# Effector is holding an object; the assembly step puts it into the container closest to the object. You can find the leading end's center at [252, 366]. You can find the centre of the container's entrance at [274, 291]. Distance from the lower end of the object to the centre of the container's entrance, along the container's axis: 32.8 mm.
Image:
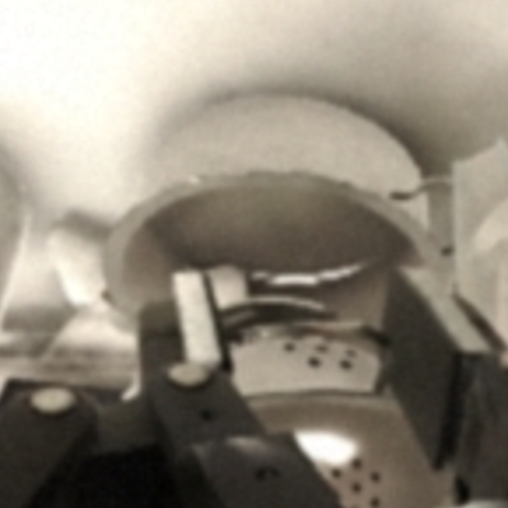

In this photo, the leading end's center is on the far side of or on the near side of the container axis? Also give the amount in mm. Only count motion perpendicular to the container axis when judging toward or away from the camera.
Near side, 12.4 mm
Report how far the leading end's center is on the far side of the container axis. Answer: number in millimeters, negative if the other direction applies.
-12.4
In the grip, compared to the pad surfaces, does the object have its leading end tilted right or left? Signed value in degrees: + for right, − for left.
0
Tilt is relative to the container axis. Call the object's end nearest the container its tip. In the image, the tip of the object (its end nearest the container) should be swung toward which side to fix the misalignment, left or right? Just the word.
right
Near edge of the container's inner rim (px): [284, 185]
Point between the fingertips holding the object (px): [294, 318]
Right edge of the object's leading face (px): [360, 359]
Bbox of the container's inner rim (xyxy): [118, 185, 431, 373]
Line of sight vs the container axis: 54°
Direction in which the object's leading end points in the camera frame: [0.00, -0.74, 0.67]
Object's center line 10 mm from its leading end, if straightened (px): [248, 400]
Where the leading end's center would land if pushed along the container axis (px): [263, 264]
